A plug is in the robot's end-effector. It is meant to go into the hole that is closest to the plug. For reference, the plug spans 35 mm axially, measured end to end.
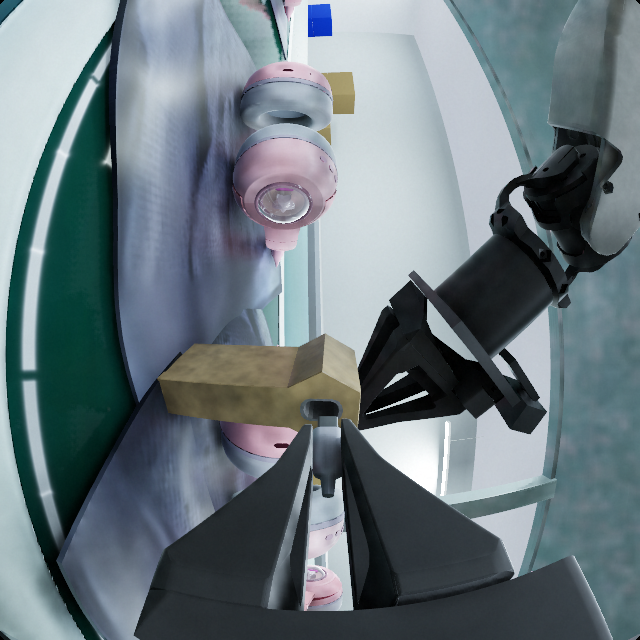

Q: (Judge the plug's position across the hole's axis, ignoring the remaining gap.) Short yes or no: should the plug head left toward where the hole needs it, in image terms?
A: Yes
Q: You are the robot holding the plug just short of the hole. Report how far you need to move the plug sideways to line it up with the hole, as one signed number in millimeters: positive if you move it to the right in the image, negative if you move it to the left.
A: -2.8 mm
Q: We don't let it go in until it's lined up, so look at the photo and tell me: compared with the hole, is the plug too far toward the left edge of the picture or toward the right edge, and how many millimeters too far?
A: Toward the right edge, 2.8 mm
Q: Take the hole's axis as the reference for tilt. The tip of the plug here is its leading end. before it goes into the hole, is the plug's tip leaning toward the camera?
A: yes
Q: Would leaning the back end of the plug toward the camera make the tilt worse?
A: No
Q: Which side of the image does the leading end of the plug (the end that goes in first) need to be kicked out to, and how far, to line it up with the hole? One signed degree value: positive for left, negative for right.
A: -2°
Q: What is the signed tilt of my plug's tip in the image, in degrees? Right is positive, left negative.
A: -2°
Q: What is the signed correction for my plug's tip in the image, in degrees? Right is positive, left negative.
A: 2°
